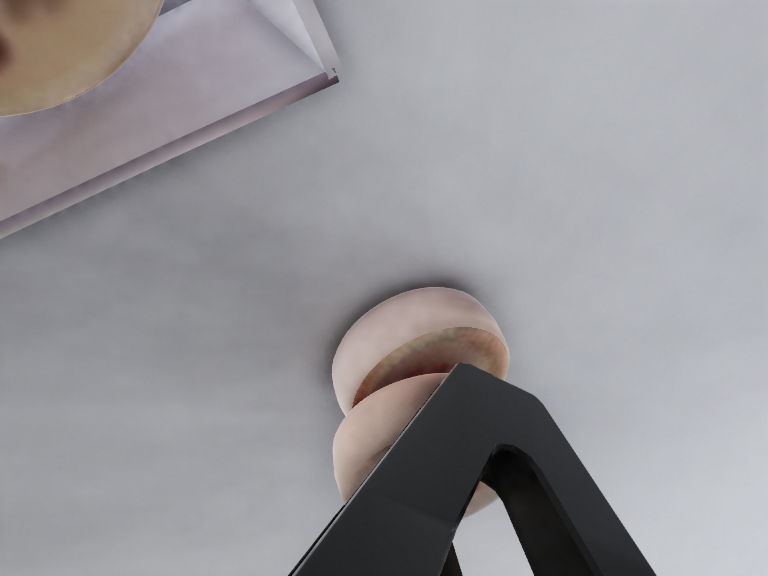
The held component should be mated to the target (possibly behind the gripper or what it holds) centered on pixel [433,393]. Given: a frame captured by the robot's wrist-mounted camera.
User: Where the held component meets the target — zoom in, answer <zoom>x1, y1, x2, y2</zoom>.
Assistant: <zoom>220, 226, 570, 576</zoom>
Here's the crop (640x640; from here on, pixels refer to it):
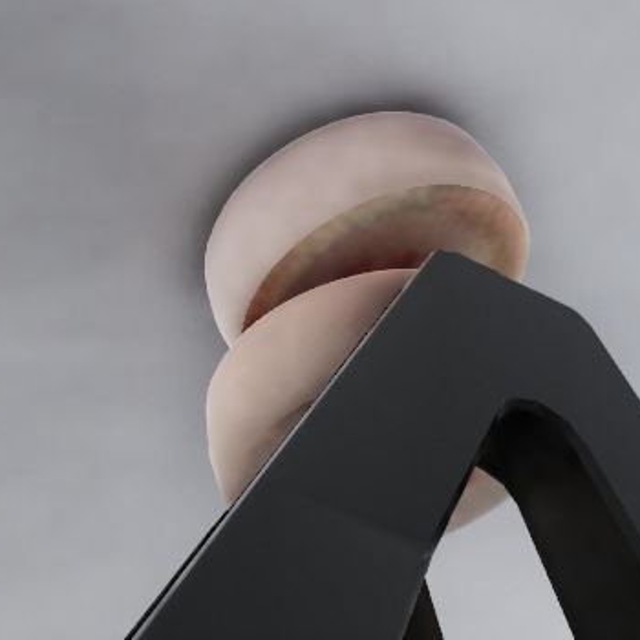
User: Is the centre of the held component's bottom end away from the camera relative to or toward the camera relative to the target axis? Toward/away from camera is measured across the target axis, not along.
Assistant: Away
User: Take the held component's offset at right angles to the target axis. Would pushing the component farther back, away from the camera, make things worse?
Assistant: Yes
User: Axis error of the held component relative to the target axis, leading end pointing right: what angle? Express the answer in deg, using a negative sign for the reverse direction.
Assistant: 8
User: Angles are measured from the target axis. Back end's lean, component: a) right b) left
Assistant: b
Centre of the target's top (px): (391, 306)
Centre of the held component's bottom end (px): (364, 367)
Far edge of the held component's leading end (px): (406, 444)
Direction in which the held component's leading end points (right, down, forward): [-0.21, -0.68, 0.70]
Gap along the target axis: 3 mm
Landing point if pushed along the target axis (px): (350, 339)
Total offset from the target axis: 4 mm
